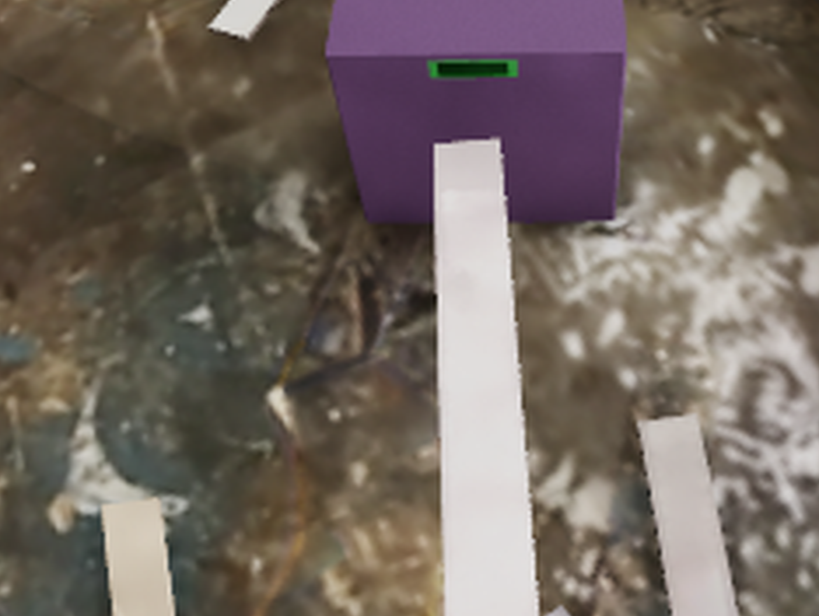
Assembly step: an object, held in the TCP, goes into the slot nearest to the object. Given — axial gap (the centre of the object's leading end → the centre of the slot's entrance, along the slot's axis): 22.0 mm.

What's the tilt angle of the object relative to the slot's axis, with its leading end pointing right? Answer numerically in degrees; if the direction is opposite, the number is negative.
-4

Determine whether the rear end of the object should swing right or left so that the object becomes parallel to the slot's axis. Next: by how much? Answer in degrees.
4 deg left

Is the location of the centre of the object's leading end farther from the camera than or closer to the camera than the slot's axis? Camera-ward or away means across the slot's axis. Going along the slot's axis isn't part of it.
farther

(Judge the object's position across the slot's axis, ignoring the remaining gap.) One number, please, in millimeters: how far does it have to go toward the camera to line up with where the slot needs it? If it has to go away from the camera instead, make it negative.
+2.2 mm

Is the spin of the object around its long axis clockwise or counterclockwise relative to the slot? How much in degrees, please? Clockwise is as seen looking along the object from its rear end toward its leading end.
2 deg counterclockwise

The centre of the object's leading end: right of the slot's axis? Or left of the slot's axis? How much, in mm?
0.3 mm left

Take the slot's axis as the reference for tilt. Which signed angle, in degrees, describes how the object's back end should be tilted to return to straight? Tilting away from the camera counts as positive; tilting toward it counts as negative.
+9°

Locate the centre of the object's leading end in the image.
(467, 145)

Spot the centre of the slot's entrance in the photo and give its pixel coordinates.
(472, 69)

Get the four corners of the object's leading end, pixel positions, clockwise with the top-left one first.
(434, 144), (499, 138), (500, 146), (435, 152)

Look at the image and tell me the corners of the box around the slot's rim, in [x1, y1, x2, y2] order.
[436, 62, 508, 76]

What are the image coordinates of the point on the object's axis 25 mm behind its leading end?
(471, 225)

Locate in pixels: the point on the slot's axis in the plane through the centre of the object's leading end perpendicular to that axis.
(469, 139)

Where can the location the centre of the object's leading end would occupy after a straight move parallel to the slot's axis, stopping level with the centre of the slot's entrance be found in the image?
(471, 75)

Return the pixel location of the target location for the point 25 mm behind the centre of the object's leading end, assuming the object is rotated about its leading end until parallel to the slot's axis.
(462, 235)
